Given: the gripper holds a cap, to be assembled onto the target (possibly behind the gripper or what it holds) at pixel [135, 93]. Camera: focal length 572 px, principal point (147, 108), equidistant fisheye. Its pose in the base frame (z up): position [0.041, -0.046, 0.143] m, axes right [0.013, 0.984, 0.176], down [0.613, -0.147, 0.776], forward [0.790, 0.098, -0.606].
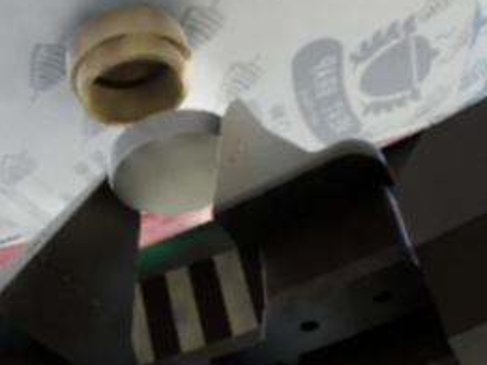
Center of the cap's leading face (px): (175, 154)
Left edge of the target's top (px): (80, 106)
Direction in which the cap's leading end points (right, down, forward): [-0.12, -0.72, 0.68]
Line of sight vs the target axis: 51°
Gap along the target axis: 21 mm
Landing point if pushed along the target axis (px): (162, 100)
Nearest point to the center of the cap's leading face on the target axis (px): (147, 149)
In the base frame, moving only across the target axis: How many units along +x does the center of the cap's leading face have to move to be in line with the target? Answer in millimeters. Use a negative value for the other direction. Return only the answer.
-5
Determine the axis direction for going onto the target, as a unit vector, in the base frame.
[0.00, 0.00, -1.00]
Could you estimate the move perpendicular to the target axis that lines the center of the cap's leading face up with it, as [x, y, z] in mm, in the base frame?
[-5.2, -8.3, 0.0]
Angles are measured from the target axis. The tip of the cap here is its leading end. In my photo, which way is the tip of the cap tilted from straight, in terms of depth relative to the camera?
Away from the camera
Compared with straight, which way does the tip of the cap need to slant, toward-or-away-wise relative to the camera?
Toward the camera
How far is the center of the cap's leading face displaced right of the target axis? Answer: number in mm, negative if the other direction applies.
+8
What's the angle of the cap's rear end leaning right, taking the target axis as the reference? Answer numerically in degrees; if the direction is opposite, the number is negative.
-2
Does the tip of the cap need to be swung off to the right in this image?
No.
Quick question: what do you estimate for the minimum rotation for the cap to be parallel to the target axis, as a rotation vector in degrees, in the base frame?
[-3, 5, 0]
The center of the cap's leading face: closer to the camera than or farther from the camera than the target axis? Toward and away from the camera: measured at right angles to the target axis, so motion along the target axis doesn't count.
Farther
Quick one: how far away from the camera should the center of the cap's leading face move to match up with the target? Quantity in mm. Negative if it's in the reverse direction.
-6
